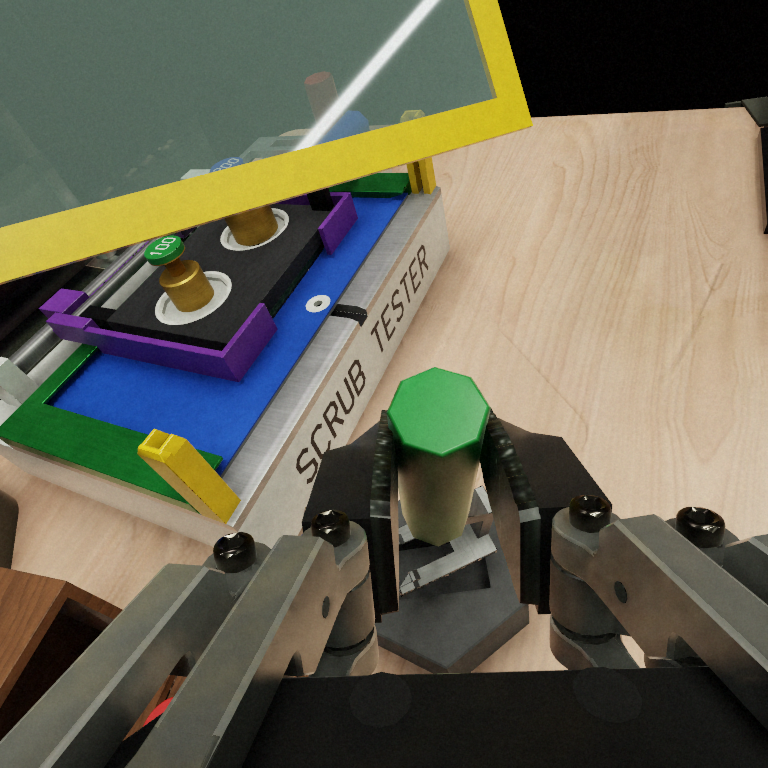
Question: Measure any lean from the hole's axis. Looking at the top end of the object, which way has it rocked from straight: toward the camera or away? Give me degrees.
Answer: Toward the camera, 12°
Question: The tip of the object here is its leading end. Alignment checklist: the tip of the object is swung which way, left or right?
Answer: left
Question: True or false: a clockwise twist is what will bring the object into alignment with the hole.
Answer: True
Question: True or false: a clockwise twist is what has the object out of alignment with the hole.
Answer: False
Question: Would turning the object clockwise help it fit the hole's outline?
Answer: Yes.
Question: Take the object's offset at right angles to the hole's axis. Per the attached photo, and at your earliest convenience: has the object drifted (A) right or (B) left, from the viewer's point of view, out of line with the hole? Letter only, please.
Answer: A
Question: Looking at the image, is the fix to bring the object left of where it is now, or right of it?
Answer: The fix is to bring it left.
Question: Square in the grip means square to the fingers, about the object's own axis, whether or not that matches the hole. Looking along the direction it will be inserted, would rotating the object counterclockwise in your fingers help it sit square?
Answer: No
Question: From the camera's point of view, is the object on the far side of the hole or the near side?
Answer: The near side
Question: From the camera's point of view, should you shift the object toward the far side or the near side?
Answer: The far side
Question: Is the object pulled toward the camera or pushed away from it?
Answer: pulled
